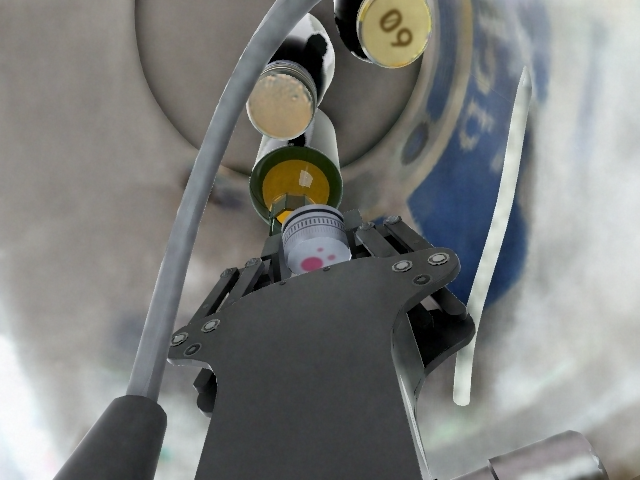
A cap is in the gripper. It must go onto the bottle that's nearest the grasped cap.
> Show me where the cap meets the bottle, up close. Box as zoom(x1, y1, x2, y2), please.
zoom(250, 170, 410, 330)
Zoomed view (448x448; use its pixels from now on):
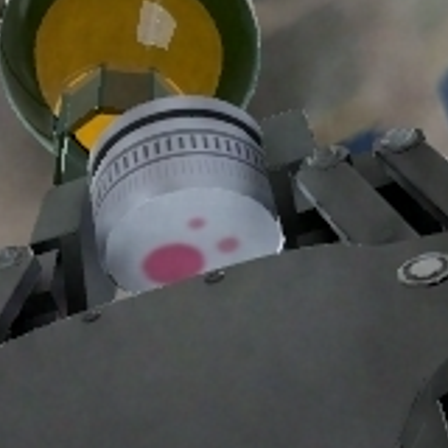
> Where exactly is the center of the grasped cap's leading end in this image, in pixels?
[178, 163]
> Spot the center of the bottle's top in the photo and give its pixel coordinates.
[121, 166]
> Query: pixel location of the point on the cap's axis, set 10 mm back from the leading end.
[186, 208]
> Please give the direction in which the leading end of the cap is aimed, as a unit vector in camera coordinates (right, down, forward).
[-0.13, -0.72, 0.68]
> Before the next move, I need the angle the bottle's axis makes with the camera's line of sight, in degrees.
34
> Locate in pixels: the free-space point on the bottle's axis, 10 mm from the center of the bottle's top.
[118, 201]
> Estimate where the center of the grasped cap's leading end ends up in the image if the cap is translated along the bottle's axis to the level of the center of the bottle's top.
[178, 149]
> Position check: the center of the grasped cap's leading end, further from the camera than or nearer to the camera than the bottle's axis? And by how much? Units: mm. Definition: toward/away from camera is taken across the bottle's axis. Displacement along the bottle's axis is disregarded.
3.9 mm nearer
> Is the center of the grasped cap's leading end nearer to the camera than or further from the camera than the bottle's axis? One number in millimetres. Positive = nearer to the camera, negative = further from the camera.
3.9
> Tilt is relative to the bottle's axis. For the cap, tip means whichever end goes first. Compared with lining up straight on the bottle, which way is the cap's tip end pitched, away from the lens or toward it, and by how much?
Toward the lens, 11°
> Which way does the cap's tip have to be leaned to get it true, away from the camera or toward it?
Away
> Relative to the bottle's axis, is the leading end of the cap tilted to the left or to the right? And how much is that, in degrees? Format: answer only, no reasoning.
8° left
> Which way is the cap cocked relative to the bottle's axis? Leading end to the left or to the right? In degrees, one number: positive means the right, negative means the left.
-8
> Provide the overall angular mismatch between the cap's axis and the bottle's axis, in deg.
14
